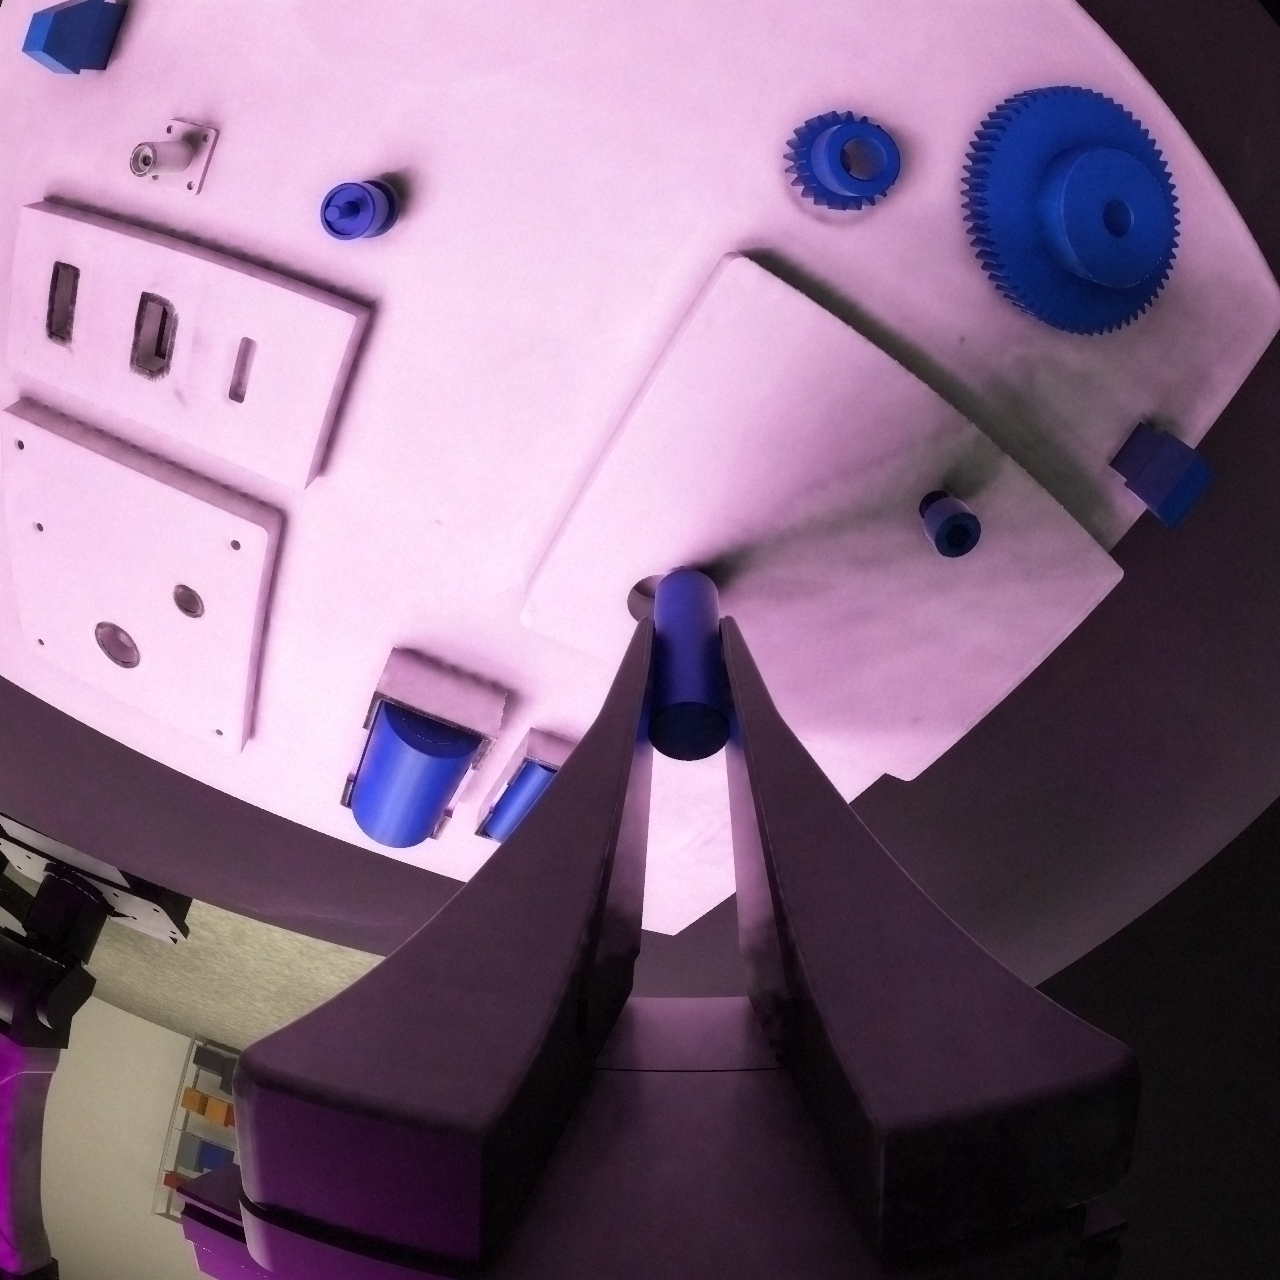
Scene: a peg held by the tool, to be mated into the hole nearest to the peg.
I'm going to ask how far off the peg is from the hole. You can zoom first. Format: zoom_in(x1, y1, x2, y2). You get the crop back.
zoom_in(520, 460, 850, 790)
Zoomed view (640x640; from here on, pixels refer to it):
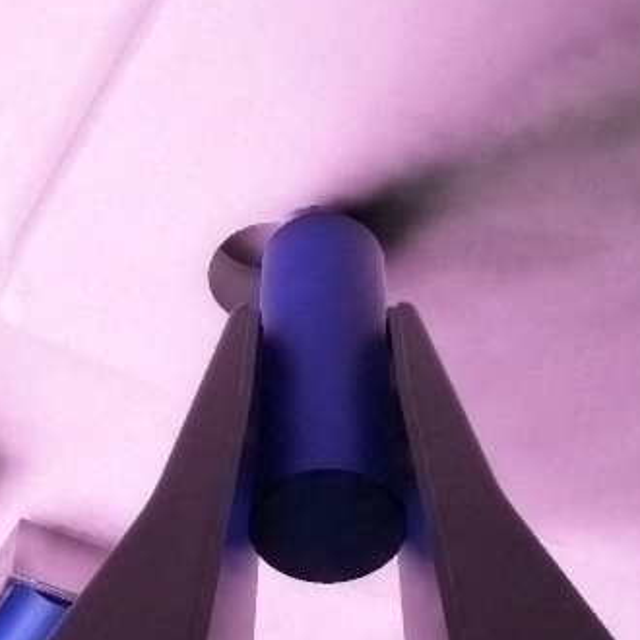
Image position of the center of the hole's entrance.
(273, 276)
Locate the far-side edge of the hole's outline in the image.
(278, 327)
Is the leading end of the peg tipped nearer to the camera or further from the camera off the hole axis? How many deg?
3 degrees further
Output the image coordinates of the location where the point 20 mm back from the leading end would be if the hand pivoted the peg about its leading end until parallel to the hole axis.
(334, 362)
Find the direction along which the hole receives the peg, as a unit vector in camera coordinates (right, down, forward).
[-0.01, -0.63, 0.78]
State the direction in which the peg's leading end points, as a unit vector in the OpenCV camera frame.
[0.05, -0.59, 0.81]
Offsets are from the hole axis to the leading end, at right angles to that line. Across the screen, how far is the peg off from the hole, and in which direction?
7 mm to the right
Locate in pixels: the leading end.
(323, 263)
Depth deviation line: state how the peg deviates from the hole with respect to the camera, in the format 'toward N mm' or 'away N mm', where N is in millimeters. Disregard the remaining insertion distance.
toward 3 mm
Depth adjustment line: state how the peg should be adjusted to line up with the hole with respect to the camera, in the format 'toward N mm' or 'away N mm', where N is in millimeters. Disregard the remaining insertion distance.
away 3 mm
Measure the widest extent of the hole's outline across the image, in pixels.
128
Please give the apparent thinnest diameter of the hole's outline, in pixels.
104
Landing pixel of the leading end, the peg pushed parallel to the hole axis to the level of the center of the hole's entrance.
(321, 251)
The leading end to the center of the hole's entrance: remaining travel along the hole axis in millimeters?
3 mm
